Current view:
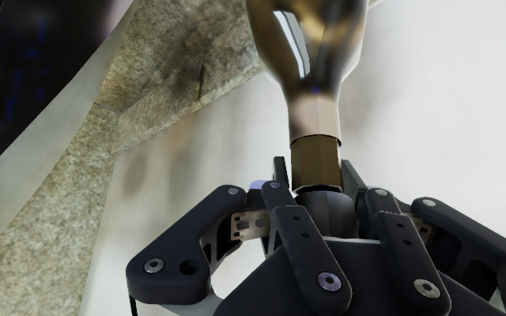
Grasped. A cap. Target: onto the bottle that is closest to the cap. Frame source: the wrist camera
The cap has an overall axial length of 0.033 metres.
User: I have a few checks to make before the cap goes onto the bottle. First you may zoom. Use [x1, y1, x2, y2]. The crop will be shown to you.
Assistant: [270, 170, 370, 270]
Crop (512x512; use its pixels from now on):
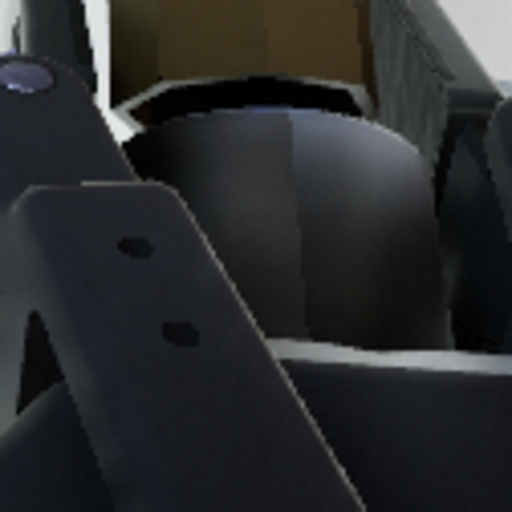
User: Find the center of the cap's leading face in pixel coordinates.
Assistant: (258,170)
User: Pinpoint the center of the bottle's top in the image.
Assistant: (244,113)
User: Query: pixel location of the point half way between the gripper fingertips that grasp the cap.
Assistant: (195,8)
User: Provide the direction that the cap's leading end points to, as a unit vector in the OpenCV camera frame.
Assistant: [0.07, -0.85, 0.53]
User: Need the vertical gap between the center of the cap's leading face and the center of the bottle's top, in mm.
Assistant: 5.5 mm
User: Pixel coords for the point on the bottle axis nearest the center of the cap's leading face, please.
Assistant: (248,169)
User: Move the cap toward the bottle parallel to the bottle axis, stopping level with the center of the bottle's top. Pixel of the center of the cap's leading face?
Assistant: (254,114)
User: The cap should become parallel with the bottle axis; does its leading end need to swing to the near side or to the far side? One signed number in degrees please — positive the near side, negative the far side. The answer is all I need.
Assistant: 9
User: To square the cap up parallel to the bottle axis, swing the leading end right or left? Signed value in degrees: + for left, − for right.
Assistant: 0
